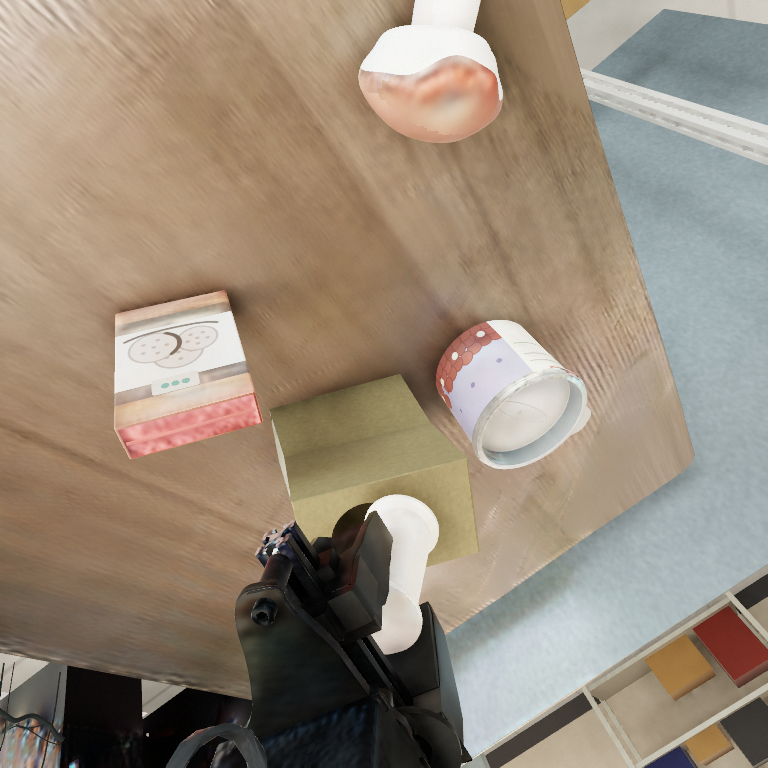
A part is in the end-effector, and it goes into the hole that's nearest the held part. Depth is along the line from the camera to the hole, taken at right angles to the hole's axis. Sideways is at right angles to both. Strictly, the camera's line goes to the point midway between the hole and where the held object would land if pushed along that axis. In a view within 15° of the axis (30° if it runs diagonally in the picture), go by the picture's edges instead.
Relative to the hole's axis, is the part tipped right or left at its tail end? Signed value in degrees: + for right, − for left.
-26

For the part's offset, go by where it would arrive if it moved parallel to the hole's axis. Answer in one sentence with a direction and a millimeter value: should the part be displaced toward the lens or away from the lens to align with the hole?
It should be displaced 3.9 mm away from the lens.

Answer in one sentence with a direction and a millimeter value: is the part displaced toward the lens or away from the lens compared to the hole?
It is displaced 3.9 mm toward the lens.

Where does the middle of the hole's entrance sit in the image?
(367, 536)

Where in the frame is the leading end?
(401, 526)

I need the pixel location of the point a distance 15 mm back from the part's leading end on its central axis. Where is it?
(394, 550)

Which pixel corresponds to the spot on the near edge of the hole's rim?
(353, 507)

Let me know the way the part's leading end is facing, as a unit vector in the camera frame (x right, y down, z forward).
[0.20, -0.36, 0.91]

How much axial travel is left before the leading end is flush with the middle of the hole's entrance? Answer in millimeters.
11.6 mm

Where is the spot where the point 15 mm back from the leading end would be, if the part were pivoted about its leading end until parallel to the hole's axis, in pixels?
(412, 545)

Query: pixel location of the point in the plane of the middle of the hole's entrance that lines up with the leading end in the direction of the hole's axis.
(394, 513)

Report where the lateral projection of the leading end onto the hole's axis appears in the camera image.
(373, 550)
